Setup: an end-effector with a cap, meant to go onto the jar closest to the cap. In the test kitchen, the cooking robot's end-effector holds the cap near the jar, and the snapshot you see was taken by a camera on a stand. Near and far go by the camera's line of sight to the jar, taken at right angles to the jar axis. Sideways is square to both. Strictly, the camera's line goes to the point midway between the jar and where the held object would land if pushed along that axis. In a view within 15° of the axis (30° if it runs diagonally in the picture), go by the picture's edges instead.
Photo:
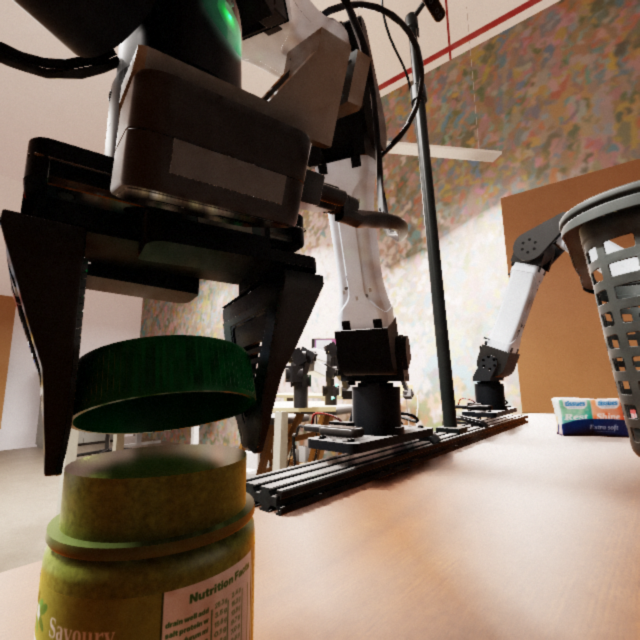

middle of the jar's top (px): [162, 457]
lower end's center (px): [169, 415]
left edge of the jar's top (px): [64, 464]
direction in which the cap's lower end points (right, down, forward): [0.19, 0.90, -0.38]
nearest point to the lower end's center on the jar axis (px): [165, 416]
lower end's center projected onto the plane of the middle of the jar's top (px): [167, 453]
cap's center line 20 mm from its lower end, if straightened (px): [172, 363]

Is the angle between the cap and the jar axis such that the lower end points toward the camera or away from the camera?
toward

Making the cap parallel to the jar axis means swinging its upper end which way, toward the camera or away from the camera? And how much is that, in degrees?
toward, 16 deg

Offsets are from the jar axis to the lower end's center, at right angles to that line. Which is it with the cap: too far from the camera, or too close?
Too far from the camera, 7.6 mm.

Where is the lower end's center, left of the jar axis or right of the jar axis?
right

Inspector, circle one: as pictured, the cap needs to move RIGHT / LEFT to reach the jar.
Left
